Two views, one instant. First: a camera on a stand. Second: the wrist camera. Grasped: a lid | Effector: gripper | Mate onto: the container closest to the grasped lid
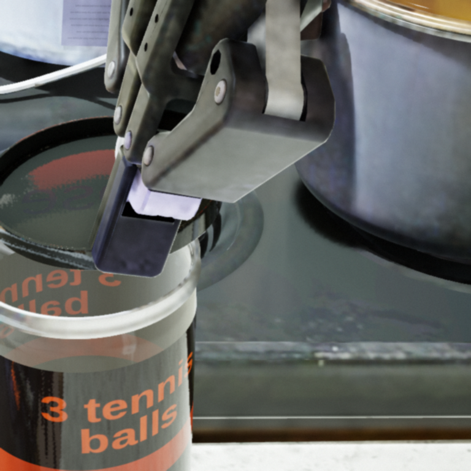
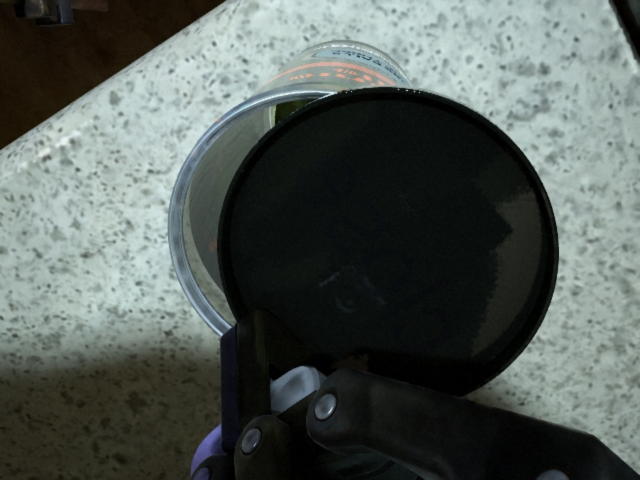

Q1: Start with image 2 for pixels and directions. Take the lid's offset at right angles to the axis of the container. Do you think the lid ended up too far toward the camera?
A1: Yes

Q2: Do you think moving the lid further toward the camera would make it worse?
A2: Yes

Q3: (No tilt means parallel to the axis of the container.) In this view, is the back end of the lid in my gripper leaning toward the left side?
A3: Yes

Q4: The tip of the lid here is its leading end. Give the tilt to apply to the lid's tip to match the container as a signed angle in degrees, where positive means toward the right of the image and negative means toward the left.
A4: -4.7°

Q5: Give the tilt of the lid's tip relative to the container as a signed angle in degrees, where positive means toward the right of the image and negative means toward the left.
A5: +4.7°

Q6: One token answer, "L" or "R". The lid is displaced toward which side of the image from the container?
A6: R

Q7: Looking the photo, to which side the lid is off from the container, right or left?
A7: Right

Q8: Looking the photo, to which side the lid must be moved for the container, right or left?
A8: Left

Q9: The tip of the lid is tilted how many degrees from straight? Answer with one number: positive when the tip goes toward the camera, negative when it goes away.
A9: -1.6°

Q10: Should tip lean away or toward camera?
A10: toward
